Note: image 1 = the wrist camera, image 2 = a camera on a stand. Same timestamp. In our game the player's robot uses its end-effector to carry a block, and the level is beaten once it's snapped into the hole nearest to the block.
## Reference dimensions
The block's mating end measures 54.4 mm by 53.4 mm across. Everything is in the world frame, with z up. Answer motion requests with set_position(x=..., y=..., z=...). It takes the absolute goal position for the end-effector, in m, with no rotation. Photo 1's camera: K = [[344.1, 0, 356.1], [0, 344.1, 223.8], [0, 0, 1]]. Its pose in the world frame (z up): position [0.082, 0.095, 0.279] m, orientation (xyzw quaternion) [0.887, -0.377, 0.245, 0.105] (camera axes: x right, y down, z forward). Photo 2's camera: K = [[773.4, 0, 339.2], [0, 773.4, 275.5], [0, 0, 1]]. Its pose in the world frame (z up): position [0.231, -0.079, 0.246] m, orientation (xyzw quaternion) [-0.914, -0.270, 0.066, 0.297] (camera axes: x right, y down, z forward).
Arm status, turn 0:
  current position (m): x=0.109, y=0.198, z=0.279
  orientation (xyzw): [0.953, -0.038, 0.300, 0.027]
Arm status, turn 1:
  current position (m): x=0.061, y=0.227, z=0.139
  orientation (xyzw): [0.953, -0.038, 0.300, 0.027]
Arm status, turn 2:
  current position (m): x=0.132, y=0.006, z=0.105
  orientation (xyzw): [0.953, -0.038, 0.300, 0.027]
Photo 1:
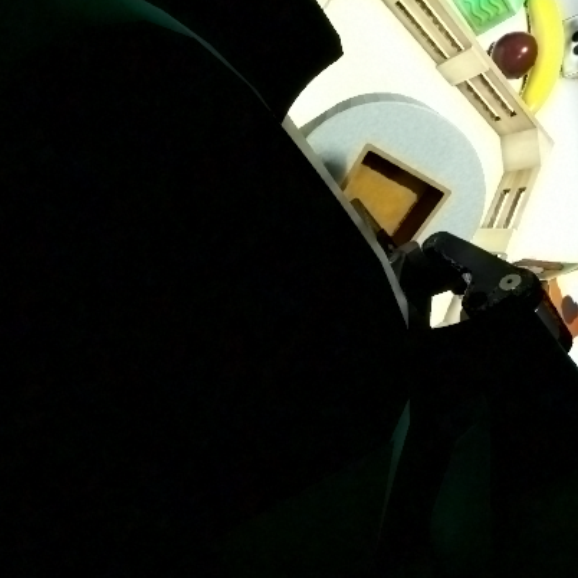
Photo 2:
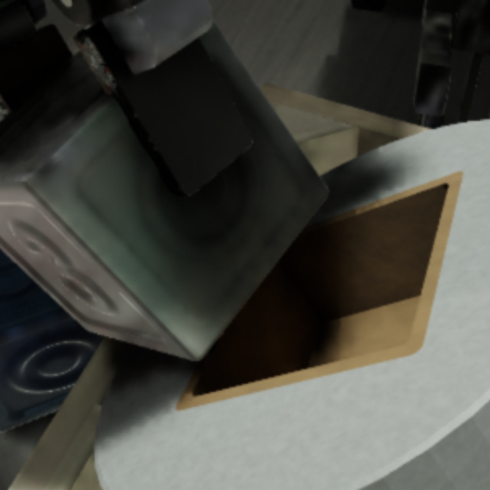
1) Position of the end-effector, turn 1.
x=0.061, y=0.227, z=0.139
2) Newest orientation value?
[0.953, -0.038, 0.300, 0.027]
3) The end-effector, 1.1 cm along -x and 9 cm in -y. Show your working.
Now at x=0.132, y=0.006, z=0.105
Move by x=-0.011, y=-0.090, z=0.000
x: 0.132 - 0.011 = 0.121
y: 0.006 - 0.090 = -0.084
z: 0.105 + 0.000 = 0.105
Final answer: set_position(x=0.121, y=-0.084, z=0.105)
